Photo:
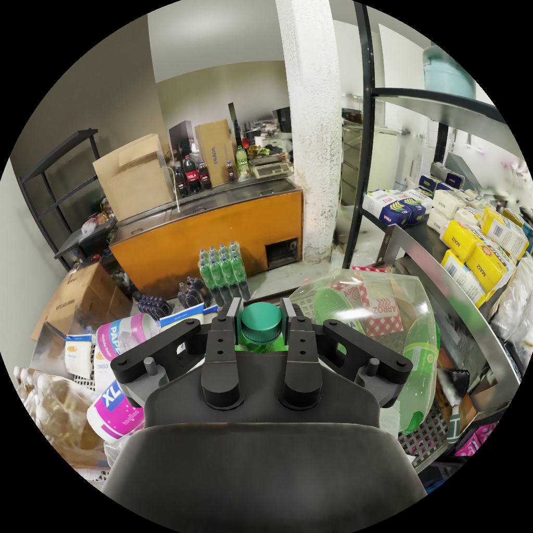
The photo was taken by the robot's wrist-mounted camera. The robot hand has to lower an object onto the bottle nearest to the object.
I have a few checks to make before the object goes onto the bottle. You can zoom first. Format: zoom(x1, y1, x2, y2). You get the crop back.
zoom(200, 270, 320, 390)
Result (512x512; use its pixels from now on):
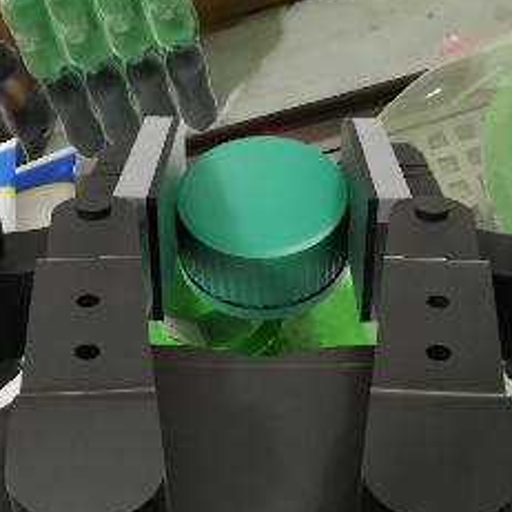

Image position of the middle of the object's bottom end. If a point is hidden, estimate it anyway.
(264, 252)

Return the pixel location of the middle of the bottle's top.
(197, 263)

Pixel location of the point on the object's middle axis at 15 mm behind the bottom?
(261, 195)

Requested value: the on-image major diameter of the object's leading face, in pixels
169 px

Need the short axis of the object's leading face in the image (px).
127 px

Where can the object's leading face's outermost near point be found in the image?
(292, 316)

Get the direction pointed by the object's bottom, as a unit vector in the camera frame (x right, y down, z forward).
[0.01, 0.86, 0.51]

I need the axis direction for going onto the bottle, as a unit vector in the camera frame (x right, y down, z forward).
[0.10, 0.72, 0.68]

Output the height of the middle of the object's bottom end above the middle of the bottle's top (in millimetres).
5.8 mm

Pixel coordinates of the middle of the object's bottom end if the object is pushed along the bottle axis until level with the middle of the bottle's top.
(268, 266)

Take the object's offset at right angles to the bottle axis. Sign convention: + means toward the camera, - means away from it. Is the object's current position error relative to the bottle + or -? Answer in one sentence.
The error is +.

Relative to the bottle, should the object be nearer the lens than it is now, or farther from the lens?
Farther

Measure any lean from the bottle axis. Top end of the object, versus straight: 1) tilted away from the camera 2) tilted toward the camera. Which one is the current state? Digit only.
1

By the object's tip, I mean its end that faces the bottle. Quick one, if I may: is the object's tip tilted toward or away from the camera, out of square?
Toward

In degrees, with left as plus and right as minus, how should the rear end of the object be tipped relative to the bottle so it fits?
+9.0°

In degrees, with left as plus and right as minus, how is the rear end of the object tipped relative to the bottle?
-9.0°

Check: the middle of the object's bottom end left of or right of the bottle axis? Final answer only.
Right

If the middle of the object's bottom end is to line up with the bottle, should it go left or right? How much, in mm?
Left, 12.6 mm
